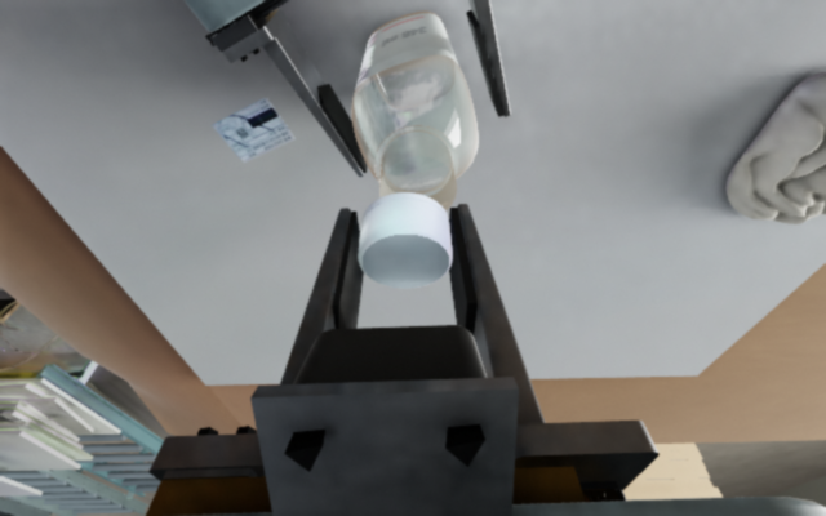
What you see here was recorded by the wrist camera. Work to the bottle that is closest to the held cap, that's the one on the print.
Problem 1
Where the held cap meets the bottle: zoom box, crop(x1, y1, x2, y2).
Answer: crop(300, 100, 510, 310)
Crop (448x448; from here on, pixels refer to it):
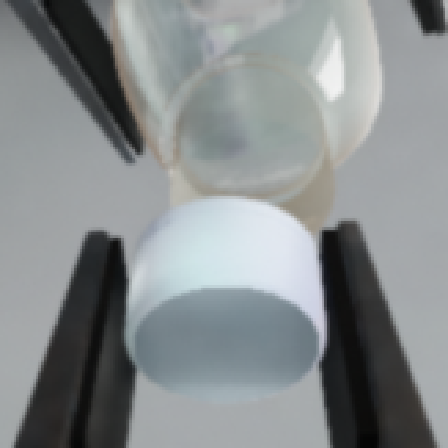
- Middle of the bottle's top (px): [253, 195]
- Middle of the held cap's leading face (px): [225, 268]
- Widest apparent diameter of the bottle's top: 165 px
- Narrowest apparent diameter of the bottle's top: 139 px
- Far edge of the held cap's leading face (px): [229, 328]
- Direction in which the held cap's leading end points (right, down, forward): [-0.02, -0.78, 0.63]
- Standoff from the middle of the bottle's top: 9.4 mm
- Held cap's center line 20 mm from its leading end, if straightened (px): [226, 339]
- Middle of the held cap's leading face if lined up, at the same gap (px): [254, 223]
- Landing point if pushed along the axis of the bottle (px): [225, 240]
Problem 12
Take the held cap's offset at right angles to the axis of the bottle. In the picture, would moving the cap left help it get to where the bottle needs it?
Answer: No
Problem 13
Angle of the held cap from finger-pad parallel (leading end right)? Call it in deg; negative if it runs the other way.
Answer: 0
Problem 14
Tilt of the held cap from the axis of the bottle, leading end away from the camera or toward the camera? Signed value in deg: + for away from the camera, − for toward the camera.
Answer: -7
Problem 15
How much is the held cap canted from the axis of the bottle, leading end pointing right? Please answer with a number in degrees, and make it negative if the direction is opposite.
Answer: 0
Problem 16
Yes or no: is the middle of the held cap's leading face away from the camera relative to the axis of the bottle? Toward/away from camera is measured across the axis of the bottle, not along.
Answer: Yes
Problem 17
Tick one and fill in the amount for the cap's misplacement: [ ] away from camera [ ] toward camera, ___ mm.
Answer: Away from camera, 10.9 mm
